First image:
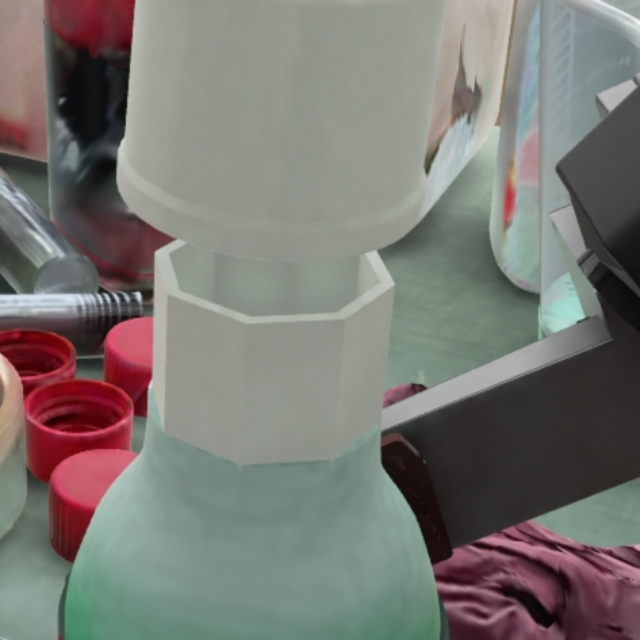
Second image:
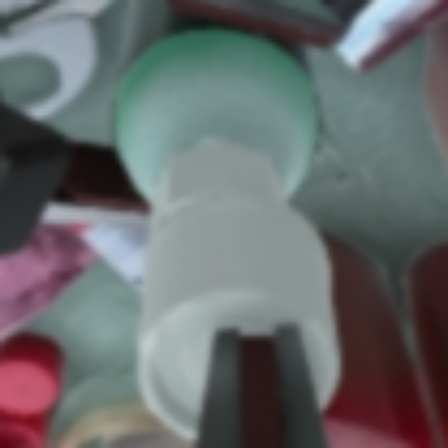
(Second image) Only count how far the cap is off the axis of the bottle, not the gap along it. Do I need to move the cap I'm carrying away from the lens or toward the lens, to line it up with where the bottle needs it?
I need to move it away from the lens.
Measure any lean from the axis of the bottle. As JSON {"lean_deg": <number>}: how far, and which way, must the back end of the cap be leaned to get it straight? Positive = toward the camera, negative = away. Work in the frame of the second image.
{"lean_deg": -2.5}
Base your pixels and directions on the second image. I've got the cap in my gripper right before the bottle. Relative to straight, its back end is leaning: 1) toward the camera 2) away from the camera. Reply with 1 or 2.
1
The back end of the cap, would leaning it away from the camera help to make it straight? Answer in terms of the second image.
Yes
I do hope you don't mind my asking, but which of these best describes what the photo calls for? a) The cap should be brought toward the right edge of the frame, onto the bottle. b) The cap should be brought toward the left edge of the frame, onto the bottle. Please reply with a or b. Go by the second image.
b
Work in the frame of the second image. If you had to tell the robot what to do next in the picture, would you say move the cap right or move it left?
I'd say move it left.
